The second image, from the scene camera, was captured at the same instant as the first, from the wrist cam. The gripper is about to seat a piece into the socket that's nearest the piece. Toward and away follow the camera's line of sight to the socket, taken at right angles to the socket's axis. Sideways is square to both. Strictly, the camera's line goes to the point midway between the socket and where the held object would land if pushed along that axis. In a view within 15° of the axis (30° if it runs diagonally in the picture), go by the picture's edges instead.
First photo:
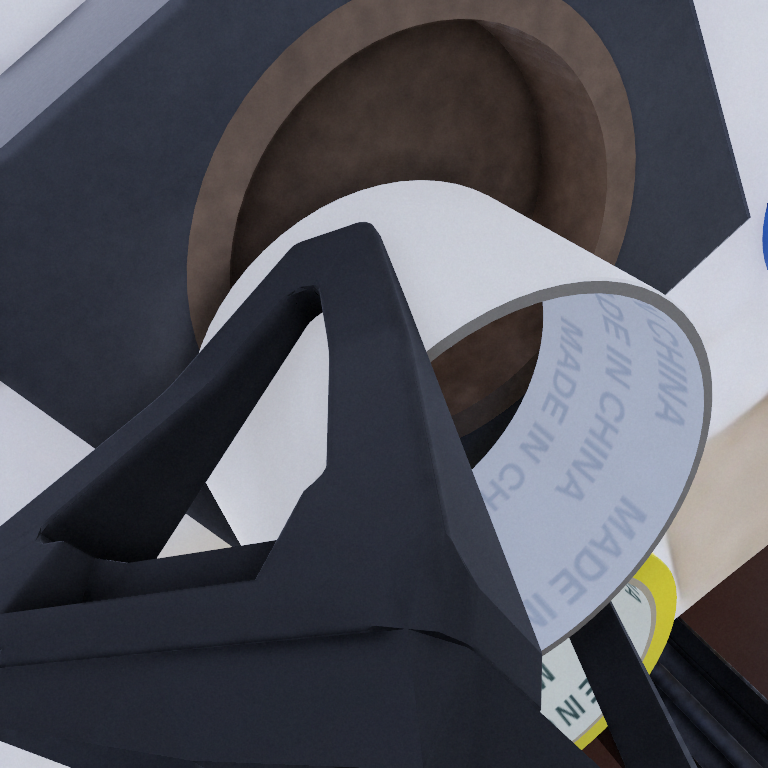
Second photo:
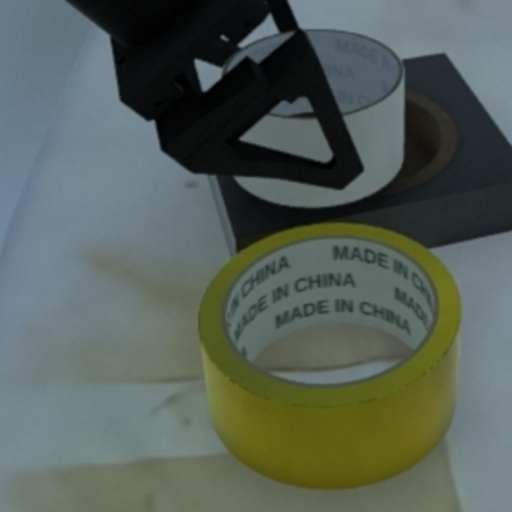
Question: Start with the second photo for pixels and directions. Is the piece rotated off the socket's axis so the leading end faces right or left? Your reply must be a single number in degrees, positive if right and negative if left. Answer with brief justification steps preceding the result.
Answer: Leading end at (317, 154)
20 mm back along its center line: (315, 118)
If it were straight, that would be at (315, 119)
The difference has a component of 0.1 px right
At about 2.21 px/mm, that's 0.1 / 2.21 = 0.0 mm
Its back end leans asin(0.0 / 20) = 0° that way
=> 0
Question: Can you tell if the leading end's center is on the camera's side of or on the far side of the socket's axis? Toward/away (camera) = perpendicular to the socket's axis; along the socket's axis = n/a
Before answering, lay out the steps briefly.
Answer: The second photo: leading end at (317, 154), socket at (357, 135)
The first photo: leading end at (387, 379), socket at (436, 250)
Let g be the gap along the axis, d the offset away from the second photo's camera, and s the offset to the right in the second photo
s ≈ -19.3 mm
In the second photo it looks -8.3 mm out along the axis: 0.82 g + 0.57 d + 0.01 s = -8.3
In the first photo it looks 6.9 mm out along the axis: 0.64 g - 0.67 d + 0.39 s = 6.9
Solving: g = 3.1 mm, d = -18.6 mm
=> Camera's side
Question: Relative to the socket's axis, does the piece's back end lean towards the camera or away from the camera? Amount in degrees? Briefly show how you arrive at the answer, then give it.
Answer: If it were straight, the piece would be seen about 55° from end-on
It's seen about 55° from end-on
Its back end leans 55 - 55 = 0°
=> 0 deg
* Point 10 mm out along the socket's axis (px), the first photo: (464, 271)
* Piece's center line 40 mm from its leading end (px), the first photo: (503, 495)
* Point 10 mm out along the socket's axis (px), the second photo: (356, 118)
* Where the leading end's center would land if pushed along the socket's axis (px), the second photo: (317, 160)
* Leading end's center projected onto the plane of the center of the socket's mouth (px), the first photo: (380, 372)
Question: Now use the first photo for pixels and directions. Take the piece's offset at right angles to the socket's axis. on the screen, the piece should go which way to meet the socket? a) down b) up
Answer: b
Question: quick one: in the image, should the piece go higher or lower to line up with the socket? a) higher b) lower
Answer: a
